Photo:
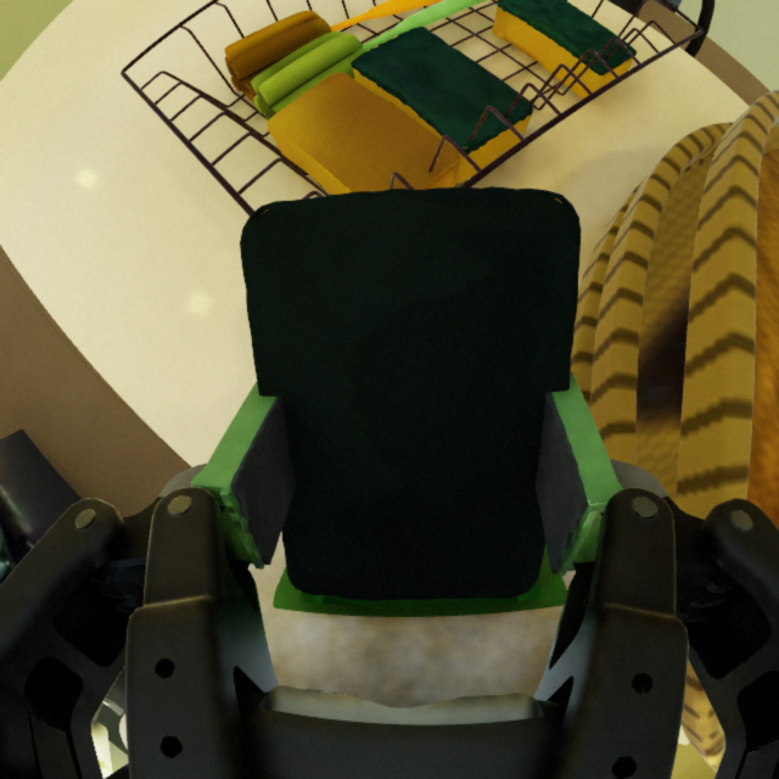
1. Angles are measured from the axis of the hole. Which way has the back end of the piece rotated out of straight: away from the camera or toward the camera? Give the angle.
Toward the camera, 2°
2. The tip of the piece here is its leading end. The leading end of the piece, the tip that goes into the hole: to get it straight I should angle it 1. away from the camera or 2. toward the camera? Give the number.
2
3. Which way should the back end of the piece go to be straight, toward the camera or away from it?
Away from the camera, by 2°.
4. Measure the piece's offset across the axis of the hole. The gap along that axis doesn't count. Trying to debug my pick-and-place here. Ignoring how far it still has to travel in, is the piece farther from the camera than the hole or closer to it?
Closer
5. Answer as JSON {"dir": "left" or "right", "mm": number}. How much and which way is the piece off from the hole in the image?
{"dir": "left", "mm": 2}
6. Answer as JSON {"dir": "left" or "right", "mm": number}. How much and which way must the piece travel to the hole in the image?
{"dir": "right", "mm": 2}
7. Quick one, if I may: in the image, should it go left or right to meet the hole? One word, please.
right
